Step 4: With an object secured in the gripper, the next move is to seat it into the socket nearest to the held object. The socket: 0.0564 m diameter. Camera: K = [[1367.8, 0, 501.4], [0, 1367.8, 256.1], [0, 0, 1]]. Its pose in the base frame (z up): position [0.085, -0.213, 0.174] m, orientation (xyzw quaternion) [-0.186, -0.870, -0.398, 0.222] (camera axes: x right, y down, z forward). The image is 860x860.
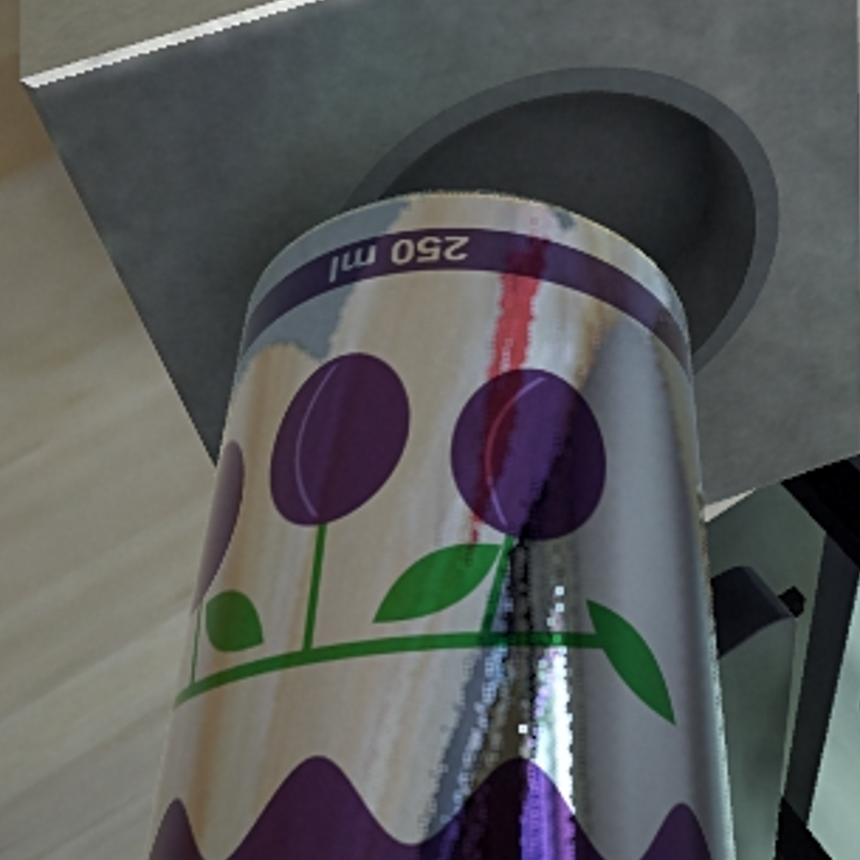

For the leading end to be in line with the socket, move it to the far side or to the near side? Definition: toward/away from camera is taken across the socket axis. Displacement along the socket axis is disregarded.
far side

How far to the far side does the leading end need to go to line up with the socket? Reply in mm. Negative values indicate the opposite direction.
7

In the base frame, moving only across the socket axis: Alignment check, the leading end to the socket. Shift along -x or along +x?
-x

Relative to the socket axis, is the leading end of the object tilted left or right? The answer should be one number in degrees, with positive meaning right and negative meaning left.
18

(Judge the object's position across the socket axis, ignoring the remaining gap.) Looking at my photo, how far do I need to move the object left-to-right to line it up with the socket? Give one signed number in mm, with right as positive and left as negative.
+12 mm

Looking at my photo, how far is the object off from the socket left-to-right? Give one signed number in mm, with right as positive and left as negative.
-12 mm

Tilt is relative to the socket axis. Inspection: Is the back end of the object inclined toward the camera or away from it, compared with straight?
The back end is inclined 4° away from the camera.

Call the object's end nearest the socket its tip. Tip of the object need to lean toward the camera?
No

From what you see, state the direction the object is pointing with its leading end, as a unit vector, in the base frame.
[-0.55, 0.07, -0.83]

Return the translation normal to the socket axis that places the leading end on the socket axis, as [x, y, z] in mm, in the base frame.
[-11.7, 5.5, 4.2]
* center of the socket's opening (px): (554, 278)
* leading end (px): (468, 314)
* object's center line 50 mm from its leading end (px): (449, 704)
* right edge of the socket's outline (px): (752, 193)
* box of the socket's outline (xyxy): [339, 92, 755, 435]
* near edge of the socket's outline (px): (488, 114)
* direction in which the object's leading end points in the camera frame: [0.02, -0.74, 0.67]
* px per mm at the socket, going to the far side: 5.6
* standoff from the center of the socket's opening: 7 mm
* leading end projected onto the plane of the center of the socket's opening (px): (454, 278)
